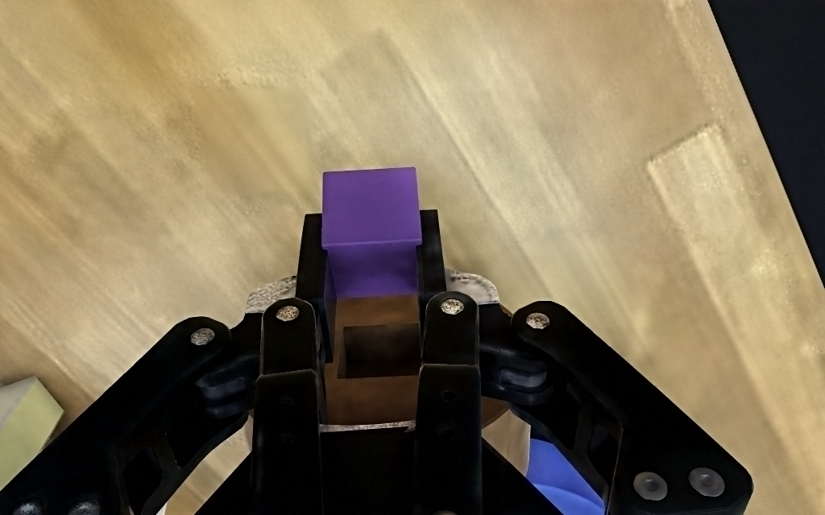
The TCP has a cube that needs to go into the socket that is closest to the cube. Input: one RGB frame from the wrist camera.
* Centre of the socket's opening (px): (383, 349)
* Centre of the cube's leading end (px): (375, 260)
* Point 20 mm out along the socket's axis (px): (379, 295)
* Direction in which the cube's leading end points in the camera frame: [0.02, 0.58, 0.81]
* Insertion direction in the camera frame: [0.04, 0.88, 0.48]
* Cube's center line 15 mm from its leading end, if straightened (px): (372, 213)
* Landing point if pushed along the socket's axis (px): (383, 349)
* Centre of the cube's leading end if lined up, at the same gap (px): (376, 259)
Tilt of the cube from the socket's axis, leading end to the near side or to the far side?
Far side
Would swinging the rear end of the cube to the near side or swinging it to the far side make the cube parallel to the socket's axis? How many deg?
26° to the far side
